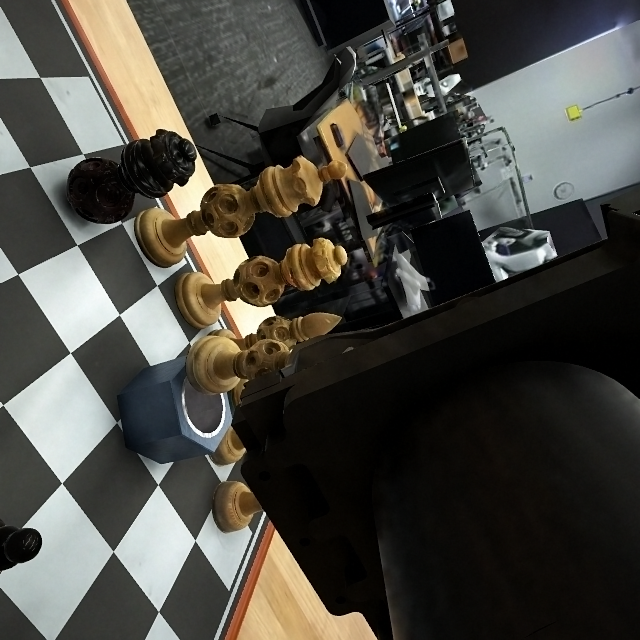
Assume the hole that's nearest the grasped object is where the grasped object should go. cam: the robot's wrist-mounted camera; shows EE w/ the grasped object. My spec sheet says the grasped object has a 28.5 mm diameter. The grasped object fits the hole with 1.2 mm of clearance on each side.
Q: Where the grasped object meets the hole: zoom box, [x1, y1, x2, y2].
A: [100, 250, 360, 510]
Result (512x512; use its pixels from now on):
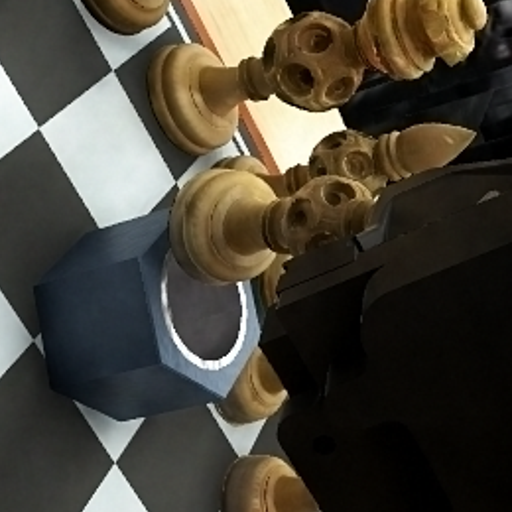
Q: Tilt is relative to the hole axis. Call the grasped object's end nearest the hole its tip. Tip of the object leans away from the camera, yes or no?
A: Yes
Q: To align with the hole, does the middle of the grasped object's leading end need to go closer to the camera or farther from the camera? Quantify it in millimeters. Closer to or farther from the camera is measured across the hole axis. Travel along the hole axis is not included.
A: farther, 5.4 mm
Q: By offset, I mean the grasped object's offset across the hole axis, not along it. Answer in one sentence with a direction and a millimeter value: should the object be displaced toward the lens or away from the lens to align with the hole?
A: It should be displaced 5.4 mm away from the lens.
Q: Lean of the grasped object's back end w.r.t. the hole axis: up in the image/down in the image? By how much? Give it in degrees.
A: down, 9°
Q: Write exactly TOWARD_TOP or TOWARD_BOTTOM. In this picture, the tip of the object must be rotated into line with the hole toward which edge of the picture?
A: TOWARD_BOTTOM
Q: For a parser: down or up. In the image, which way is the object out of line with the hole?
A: up
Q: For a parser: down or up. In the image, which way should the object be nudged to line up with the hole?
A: down
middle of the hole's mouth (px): (205, 299)
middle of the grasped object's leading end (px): (217, 226)
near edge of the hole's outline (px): (168, 312)
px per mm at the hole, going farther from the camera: 2.4
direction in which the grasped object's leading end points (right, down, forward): [-0.74, 0.08, 0.66]
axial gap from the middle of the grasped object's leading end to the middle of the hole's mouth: 12.2 mm
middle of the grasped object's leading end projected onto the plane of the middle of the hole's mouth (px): (176, 238)
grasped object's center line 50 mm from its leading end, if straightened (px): (399, 174)
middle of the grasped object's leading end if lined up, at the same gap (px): (246, 289)
